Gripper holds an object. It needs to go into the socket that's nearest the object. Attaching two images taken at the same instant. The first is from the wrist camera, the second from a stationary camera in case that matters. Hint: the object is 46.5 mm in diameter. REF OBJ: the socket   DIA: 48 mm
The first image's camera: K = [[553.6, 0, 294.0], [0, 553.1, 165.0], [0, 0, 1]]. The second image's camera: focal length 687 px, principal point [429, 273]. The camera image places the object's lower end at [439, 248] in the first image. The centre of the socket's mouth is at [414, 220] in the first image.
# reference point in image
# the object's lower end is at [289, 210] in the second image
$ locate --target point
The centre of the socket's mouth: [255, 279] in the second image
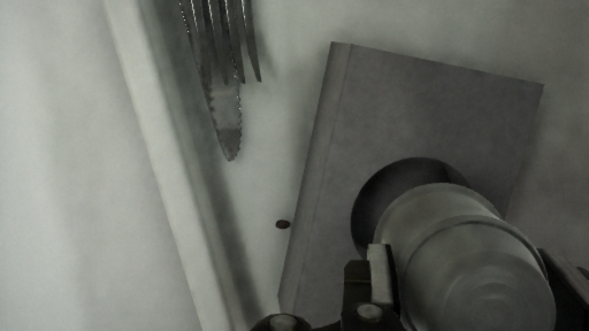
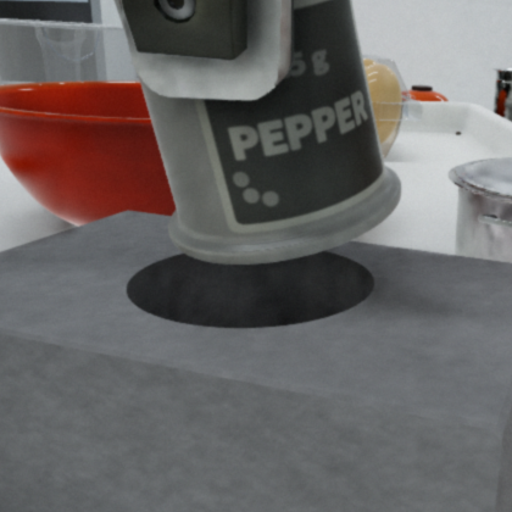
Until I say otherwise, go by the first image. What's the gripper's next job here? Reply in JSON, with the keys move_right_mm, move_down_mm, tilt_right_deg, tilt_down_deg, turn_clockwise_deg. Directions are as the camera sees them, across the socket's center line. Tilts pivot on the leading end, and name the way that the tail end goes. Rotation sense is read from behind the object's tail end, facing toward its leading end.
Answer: {"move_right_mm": -4.9, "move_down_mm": -5.7, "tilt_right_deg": 11, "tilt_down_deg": 9, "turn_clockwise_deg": 0}

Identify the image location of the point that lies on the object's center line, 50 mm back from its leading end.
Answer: [472, 290]

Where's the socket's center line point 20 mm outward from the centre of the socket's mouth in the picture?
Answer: [432, 240]

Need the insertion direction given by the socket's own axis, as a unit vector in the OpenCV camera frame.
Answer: [-0.10, -0.24, 0.97]

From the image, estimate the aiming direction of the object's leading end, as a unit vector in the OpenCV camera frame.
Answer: [0.09, -0.07, 0.99]

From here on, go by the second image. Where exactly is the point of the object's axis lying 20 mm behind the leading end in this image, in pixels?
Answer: [265, 114]

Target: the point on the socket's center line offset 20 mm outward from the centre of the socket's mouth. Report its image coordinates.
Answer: [252, 182]

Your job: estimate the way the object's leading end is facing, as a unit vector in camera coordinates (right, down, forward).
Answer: [0.12, 0.86, 0.49]

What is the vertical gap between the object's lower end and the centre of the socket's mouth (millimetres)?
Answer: 14 mm

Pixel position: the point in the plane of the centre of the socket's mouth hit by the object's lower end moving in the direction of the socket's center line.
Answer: [289, 274]

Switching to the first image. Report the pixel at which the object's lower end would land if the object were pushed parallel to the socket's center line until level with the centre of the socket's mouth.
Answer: [426, 234]

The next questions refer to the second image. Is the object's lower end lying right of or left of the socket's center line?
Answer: right

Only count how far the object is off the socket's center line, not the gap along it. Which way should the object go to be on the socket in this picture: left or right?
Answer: left

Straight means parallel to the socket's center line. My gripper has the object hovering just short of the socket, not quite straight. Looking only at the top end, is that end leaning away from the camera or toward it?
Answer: Toward the camera.
